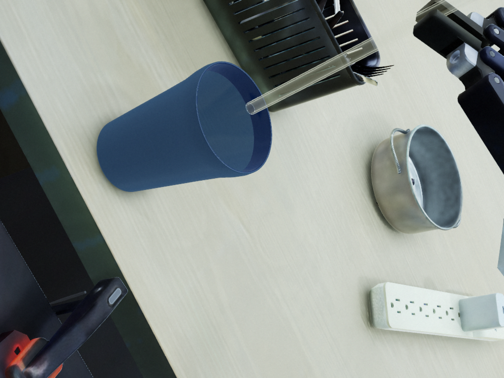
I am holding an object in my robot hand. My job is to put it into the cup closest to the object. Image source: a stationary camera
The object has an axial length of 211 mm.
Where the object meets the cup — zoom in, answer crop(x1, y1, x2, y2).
crop(140, 20, 340, 220)
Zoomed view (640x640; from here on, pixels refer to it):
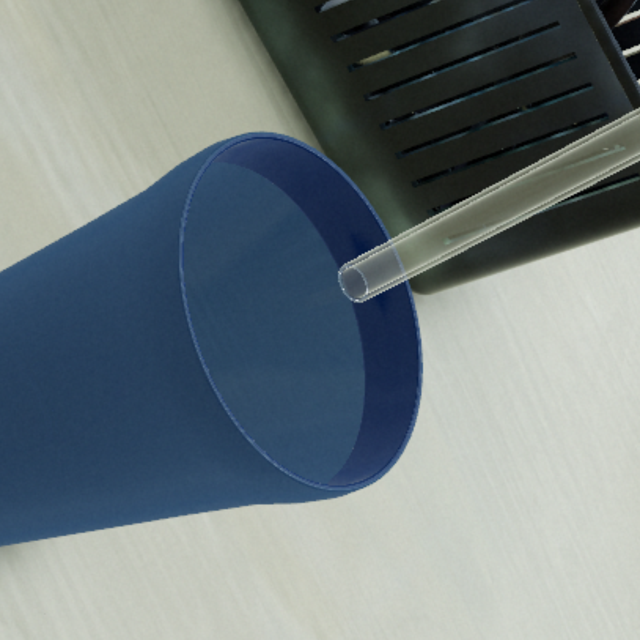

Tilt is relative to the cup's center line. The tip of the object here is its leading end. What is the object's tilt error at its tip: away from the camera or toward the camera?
The tip is off by 5° away from the camera.

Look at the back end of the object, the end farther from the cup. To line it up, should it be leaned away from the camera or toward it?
Away

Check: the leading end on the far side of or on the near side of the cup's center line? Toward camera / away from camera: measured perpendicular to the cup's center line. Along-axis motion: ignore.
Near side

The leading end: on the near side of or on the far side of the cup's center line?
Near side

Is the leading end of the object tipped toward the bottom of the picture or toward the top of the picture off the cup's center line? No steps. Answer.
Down

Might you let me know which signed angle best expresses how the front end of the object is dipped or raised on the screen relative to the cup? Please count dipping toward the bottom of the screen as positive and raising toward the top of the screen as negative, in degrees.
+6°

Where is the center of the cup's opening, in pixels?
[306, 310]

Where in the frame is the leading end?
[353, 283]

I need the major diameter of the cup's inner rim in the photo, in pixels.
359 px

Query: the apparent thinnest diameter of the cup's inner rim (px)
214 px

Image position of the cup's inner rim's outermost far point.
[403, 276]

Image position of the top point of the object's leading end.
[344, 264]

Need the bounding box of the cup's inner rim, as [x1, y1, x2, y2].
[184, 138, 418, 483]

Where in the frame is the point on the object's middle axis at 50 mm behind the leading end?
[511, 200]

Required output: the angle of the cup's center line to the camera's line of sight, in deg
53°

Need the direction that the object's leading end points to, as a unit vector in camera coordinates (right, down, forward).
[-0.68, 0.29, 0.68]

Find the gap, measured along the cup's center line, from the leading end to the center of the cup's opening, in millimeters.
17.0 mm

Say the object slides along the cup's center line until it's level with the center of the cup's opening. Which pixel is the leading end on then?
[296, 303]

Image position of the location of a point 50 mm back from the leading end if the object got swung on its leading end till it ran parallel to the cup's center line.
[531, 220]
